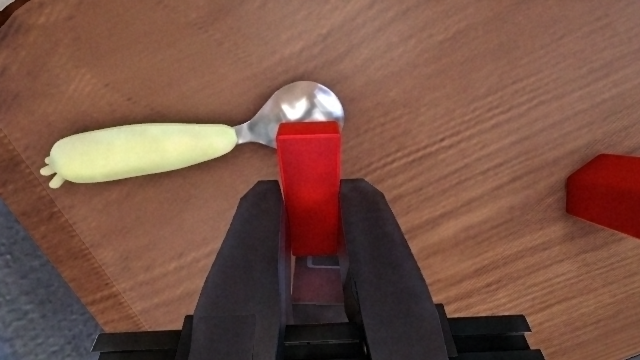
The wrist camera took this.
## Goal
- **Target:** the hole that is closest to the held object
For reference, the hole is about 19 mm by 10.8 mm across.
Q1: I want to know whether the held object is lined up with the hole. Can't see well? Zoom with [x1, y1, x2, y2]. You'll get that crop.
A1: [200, 80, 440, 320]
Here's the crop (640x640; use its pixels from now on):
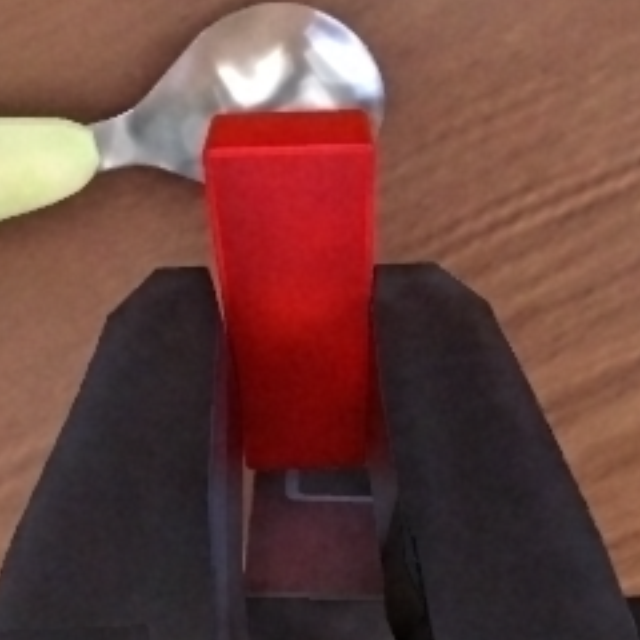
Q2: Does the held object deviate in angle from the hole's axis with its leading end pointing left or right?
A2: right
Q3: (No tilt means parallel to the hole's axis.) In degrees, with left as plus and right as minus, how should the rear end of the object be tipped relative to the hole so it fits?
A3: -4°
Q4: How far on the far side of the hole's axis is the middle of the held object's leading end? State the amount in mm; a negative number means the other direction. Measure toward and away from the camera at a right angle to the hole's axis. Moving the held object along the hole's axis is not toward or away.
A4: -0.8
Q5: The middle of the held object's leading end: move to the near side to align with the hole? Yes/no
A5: no
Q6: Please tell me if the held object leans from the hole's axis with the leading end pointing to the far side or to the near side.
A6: far side
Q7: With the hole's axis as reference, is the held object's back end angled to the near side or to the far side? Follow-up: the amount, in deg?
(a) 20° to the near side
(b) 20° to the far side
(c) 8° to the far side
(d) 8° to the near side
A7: d
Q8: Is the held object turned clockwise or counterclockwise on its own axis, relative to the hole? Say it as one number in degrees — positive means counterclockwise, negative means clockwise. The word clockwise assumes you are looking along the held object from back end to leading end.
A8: 1
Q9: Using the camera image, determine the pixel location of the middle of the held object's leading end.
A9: (306, 445)
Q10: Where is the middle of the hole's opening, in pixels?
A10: (363, 467)
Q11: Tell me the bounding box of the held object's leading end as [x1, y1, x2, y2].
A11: [244, 420, 367, 473]
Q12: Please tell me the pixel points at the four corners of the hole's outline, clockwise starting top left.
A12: (298, 438), (424, 442), (435, 499), (297, 494)
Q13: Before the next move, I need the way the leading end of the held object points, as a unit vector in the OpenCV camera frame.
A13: [0.02, 0.80, 0.60]
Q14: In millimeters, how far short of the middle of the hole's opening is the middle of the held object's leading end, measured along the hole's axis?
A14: 3.7 mm
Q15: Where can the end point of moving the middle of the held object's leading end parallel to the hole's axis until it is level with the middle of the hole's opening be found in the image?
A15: (305, 464)
